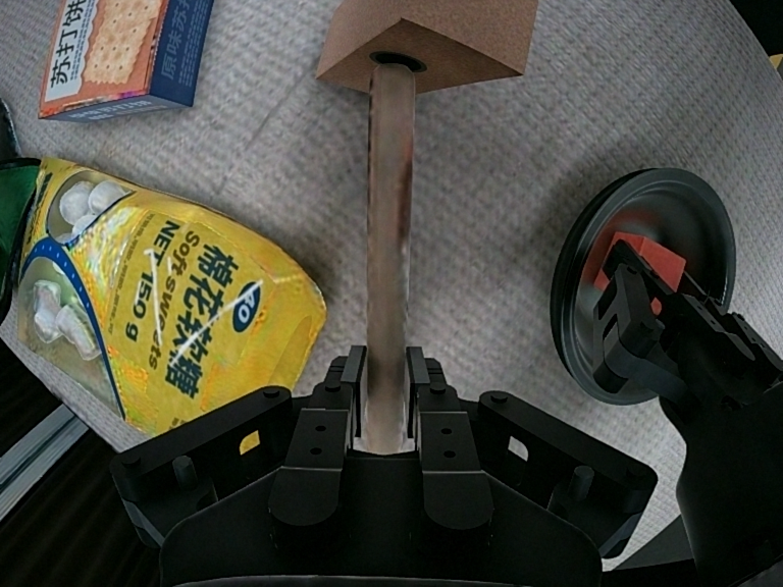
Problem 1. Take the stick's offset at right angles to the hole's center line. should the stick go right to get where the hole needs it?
yes
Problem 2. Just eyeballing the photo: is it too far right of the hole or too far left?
It's too far left.
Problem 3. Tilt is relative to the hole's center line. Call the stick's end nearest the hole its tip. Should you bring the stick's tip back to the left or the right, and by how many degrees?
The right, 12°
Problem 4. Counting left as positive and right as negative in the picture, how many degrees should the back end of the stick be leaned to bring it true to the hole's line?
12°
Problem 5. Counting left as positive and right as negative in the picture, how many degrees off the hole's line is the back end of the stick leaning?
-12°
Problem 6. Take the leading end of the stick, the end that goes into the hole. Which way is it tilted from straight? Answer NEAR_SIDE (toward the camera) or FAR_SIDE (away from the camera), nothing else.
FAR_SIDE
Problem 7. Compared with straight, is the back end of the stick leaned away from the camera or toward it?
Toward the camera
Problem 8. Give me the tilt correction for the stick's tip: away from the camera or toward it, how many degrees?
Toward the camera, 2°
